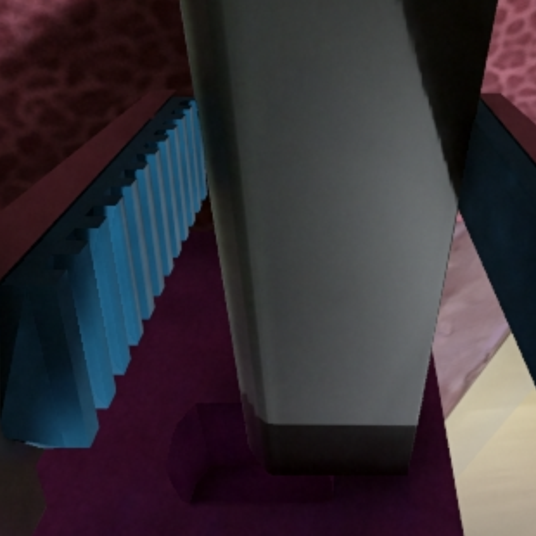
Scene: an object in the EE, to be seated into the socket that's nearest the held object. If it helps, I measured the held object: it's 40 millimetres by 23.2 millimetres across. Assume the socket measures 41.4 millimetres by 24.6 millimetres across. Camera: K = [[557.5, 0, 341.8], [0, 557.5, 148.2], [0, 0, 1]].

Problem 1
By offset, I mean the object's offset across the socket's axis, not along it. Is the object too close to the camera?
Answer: No.
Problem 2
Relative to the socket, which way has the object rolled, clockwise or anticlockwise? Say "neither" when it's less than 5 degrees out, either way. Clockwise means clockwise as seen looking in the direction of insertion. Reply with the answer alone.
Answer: neither
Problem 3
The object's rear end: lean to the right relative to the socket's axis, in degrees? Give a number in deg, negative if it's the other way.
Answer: 0
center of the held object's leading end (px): [326, 429]
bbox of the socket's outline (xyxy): [165, 402, 334, 503]
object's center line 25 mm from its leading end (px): [327, 374]
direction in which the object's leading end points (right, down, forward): [-0.02, 0.81, 0.58]
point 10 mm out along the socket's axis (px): [248, 429]
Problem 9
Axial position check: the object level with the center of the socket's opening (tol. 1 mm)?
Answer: yes
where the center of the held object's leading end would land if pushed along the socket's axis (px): [326, 429]
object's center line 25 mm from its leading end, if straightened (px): [326, 374]
